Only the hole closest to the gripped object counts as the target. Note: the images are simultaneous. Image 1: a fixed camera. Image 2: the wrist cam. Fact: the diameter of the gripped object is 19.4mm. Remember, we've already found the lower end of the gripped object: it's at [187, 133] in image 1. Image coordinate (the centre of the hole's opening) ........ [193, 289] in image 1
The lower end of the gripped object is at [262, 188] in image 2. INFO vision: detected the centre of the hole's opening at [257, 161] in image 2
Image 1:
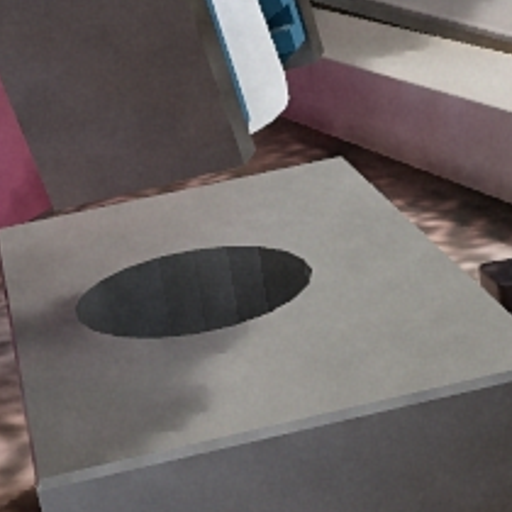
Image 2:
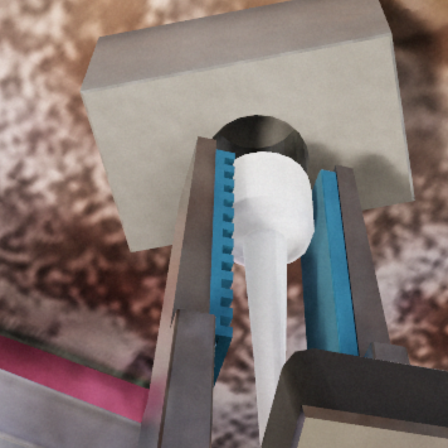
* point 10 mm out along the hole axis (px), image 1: [174, 186]
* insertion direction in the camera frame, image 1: [0.16, 0.90, 0.41]
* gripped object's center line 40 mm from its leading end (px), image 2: [269, 345]
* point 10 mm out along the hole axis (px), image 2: [258, 185]
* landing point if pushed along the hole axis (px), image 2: [261, 153]
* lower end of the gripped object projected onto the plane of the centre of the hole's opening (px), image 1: [214, 288]
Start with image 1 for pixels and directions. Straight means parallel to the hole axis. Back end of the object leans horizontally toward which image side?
Left
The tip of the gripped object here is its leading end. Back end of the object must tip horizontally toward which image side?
Right
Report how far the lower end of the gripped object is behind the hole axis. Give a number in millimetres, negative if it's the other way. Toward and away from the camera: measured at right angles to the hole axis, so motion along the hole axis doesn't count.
-0.9
